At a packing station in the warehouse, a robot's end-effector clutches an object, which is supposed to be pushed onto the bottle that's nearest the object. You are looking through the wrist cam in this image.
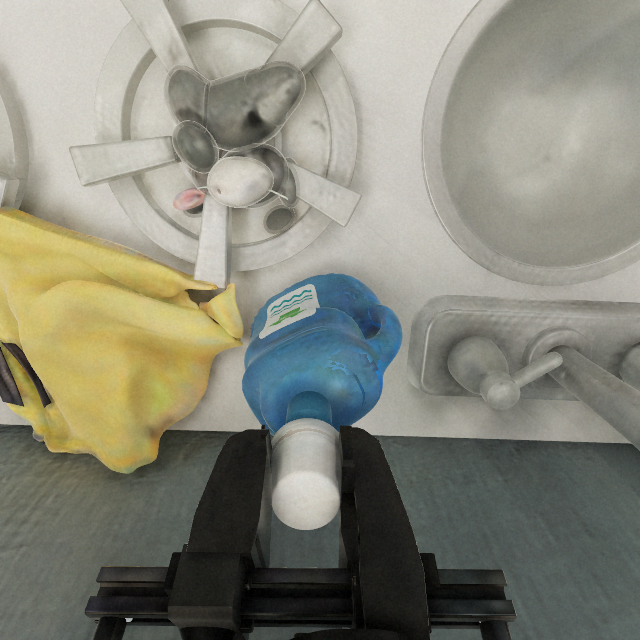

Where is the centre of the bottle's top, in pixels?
(308, 430)

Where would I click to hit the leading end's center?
(307, 451)

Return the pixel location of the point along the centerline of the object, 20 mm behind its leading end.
(306, 492)

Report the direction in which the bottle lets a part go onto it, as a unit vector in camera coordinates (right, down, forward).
[0.00, -0.32, 0.95]

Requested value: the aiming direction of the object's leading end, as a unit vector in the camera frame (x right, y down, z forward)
[-0.01, -0.25, 0.97]

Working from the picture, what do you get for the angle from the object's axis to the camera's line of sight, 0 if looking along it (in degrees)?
33°

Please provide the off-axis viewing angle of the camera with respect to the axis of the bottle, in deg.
34°

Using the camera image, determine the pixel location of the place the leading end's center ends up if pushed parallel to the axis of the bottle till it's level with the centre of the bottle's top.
(307, 449)

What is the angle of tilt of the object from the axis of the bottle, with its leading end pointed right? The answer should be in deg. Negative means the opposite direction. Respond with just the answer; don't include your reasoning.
0

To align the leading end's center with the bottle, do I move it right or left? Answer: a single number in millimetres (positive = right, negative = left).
0.0

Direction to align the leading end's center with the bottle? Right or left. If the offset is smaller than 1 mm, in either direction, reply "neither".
neither

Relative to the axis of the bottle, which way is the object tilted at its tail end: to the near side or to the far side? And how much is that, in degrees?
near side, 4°

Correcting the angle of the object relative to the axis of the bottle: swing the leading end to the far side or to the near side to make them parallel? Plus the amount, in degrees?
near side, 4°

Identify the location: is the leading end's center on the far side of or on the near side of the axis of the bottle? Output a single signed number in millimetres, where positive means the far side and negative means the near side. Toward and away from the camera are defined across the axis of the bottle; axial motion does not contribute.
7.1

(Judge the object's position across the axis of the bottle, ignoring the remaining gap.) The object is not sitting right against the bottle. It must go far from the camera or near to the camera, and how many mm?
Near to the camera, by 7.1 mm.
